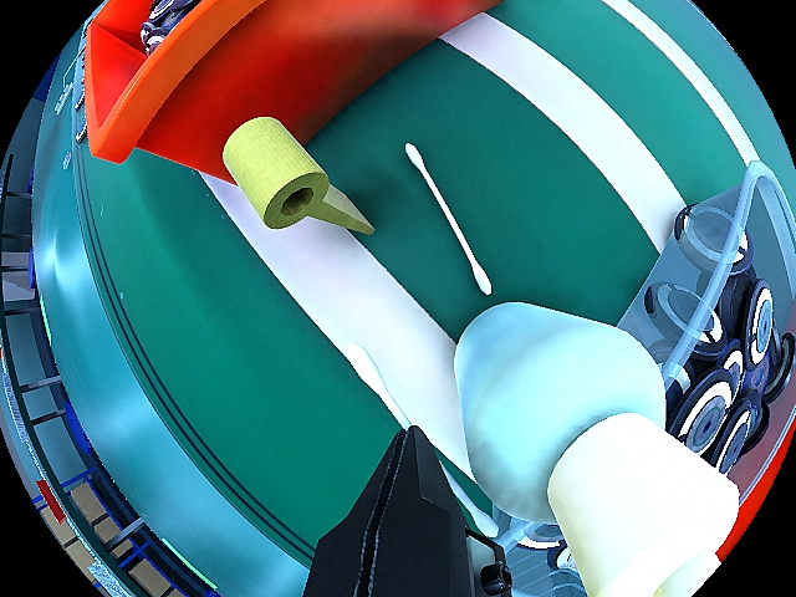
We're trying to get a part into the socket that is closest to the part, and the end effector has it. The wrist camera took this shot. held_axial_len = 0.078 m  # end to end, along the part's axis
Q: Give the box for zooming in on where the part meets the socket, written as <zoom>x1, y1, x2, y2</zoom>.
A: <zoom>160, 130, 510, 480</zoom>
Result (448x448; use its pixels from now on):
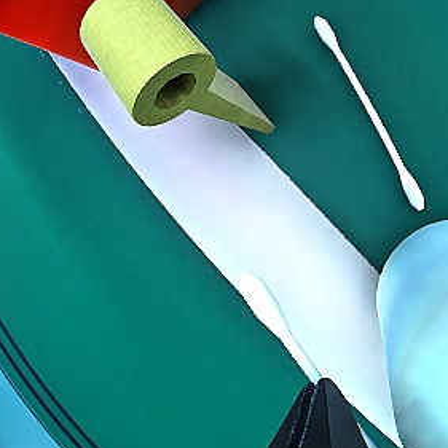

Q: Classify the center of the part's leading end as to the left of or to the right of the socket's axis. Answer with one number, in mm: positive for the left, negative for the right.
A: 10.9

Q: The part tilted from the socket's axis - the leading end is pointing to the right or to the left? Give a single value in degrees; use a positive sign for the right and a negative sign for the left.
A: 6

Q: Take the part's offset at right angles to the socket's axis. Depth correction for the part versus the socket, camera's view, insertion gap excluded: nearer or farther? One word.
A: nearer
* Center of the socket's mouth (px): (175, 91)
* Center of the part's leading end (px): (242, 272)
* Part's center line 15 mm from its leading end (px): (285, 335)
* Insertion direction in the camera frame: [-0.63, -0.77, 0.04]

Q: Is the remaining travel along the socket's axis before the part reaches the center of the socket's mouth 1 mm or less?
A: No
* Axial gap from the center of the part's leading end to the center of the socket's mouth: 33.3 mm
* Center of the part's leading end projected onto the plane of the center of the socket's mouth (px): (146, 144)
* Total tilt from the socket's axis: 6°
